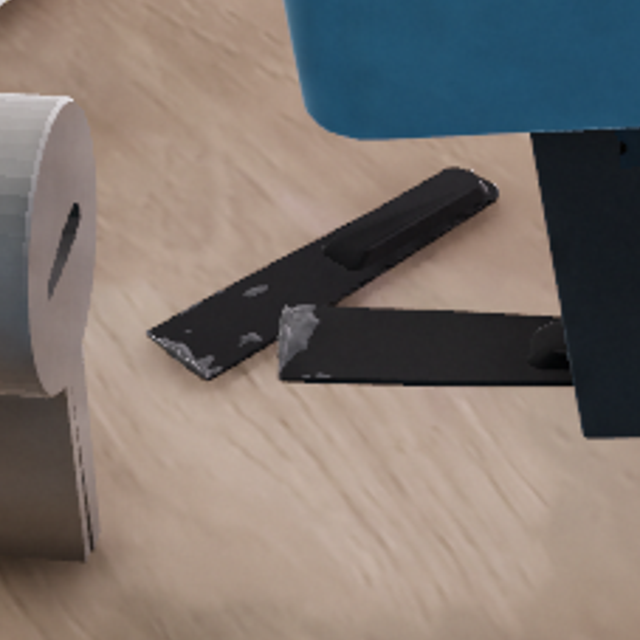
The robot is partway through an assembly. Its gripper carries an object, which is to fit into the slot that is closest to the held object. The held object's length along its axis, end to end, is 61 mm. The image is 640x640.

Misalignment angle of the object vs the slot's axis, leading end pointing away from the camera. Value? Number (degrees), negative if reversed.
1

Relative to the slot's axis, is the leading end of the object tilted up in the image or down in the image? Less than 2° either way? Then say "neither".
Down

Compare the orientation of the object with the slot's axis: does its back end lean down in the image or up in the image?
Up

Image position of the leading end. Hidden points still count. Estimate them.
(274, 341)

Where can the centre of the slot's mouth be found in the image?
(63, 247)

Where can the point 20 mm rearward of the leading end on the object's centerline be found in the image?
(436, 345)

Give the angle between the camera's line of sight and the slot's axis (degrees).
77

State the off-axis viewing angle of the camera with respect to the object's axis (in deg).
79

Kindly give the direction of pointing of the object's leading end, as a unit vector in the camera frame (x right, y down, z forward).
[-0.97, -0.02, 0.26]

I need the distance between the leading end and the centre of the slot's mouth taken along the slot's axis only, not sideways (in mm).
26.7

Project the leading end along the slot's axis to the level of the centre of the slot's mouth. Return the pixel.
(64, 326)

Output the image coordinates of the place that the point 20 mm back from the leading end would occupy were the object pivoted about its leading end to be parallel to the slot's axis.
(436, 352)

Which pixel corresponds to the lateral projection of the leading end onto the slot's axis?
(275, 261)

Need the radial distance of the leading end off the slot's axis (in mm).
10.4
